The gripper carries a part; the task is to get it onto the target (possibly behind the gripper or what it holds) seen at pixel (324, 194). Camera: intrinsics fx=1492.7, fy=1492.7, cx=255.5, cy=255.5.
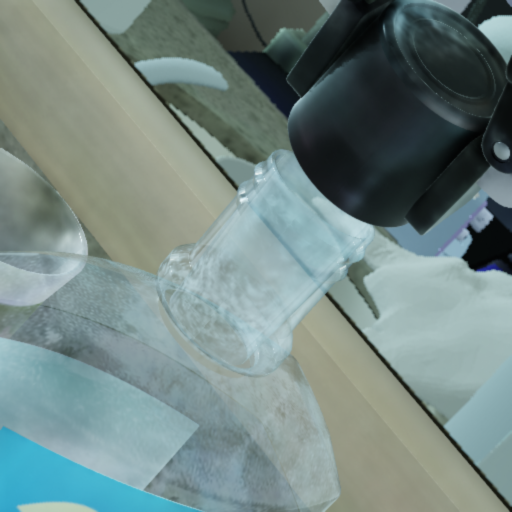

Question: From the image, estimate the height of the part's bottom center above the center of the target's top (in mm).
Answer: 11.2 mm
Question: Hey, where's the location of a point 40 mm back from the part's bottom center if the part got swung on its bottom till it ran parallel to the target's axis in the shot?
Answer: (456, 44)
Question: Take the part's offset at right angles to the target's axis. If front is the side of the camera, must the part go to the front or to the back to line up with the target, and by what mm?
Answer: To the front, 3.1 mm.
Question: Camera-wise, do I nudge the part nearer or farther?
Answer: nearer
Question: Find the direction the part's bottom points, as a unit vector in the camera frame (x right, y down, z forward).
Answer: [-0.52, 0.55, 0.65]
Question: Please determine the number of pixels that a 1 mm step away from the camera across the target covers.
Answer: 1.2
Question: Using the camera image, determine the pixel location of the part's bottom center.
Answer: (354, 161)
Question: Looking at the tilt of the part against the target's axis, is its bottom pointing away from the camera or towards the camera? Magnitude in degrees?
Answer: Away, 18.5°
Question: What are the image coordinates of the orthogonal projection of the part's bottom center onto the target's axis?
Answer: (351, 163)
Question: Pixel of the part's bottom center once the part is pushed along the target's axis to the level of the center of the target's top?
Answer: (328, 192)
